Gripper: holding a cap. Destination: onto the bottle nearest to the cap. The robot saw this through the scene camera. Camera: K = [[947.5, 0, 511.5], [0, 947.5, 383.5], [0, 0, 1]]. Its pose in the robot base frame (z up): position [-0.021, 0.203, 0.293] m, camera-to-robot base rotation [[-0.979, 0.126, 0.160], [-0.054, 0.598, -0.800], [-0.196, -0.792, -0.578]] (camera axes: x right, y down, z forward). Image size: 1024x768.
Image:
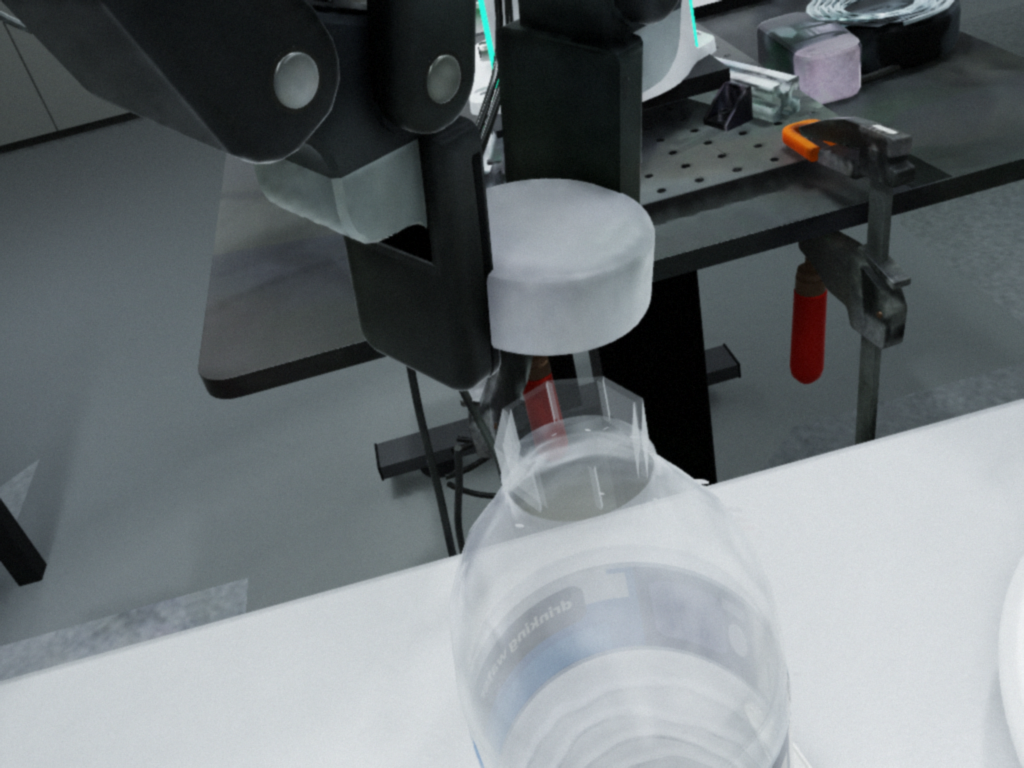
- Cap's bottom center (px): (547, 297)
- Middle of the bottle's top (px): (568, 422)
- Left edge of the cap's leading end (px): (444, 305)
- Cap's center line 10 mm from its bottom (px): (546, 236)
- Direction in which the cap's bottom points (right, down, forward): [0.03, 0.78, 0.62]
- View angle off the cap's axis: 57°
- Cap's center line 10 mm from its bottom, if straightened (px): (534, 236)
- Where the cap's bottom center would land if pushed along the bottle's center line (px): (570, 411)

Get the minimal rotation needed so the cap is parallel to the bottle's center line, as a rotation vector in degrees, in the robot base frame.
[2, 9, 0]

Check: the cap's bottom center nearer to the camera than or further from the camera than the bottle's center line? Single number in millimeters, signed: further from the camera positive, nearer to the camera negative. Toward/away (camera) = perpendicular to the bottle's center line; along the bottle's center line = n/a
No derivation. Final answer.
2.7

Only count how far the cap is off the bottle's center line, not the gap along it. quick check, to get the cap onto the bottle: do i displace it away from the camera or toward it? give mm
toward the camera, 2.7 mm

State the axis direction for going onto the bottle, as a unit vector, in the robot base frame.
[0.00, 0.00, -1.00]

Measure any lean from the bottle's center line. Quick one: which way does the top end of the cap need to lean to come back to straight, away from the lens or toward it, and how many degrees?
Away from the lens, 3°

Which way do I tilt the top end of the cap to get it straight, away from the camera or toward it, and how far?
Away from the camera, 3 degrees

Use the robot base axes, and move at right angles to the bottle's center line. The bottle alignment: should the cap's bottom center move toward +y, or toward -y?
+y

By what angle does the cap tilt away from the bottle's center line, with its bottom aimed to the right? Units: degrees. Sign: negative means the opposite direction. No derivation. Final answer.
-9

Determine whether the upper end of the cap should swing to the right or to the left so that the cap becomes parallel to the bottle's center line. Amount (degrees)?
9° left
